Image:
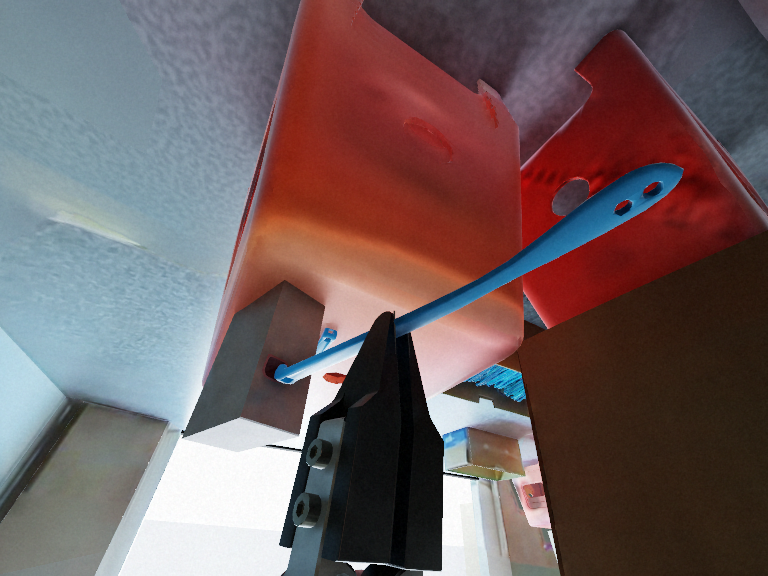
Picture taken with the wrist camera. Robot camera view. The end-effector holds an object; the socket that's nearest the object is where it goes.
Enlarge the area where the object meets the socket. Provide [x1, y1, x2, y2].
[240, 330, 340, 430]
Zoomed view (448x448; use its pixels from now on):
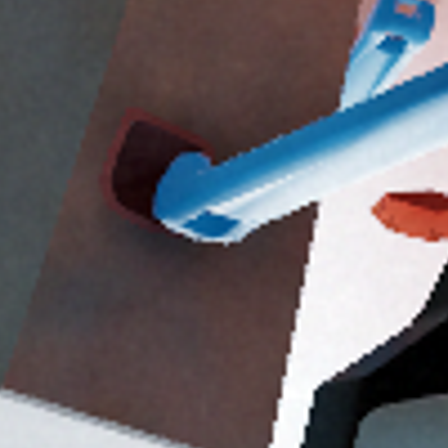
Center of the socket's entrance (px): (158, 174)
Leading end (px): (188, 209)
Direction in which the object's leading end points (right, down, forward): [-0.72, 0.44, 0.54]
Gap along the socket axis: 1 mm
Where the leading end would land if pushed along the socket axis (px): (180, 212)
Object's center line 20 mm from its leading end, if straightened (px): (319, 152)
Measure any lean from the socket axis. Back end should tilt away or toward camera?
away
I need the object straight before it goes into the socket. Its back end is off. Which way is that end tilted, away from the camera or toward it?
Toward the camera.
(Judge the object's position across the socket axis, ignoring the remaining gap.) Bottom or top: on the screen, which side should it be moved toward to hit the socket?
top
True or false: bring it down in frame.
False
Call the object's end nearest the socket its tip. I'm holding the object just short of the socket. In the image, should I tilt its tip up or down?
Up
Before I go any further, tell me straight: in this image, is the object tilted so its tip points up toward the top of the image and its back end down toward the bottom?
No
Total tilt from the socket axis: 3.6°
